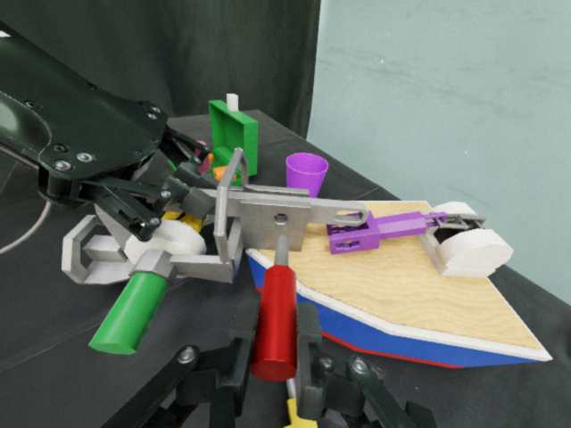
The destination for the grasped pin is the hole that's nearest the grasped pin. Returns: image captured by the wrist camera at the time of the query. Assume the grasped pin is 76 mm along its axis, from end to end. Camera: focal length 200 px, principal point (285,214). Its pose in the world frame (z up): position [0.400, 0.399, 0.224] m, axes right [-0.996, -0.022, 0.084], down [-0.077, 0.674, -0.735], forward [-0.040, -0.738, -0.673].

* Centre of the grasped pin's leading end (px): (283,237)
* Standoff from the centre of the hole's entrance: 17.4 mm
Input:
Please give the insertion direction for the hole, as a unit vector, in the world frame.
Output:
[0.00, -1.00, 0.01]
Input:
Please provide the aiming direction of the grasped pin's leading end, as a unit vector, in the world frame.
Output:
[-0.03, -0.98, -0.20]
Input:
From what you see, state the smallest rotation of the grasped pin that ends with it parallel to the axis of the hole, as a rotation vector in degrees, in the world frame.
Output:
[-12, 0, 2]
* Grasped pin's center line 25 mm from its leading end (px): (281,264)
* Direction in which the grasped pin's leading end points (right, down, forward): [0.03, -0.51, 0.86]
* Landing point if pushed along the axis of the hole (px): (283,219)
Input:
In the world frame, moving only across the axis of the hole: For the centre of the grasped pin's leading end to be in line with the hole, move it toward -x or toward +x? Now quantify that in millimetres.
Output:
+x, 1.9 mm
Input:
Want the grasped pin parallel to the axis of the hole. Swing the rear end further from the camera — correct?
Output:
Yes
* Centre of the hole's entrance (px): (281,219)
